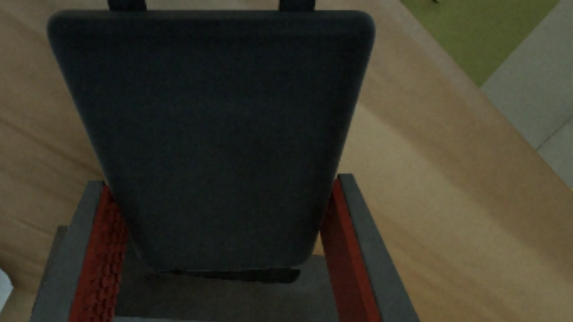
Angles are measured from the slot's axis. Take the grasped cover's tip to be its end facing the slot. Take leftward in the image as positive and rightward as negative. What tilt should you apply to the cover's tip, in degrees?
14.6°
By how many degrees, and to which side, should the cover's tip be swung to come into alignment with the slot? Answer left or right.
14.6 degrees, left
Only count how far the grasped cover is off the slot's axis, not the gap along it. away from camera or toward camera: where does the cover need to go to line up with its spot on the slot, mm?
away from camera, 3.6 mm
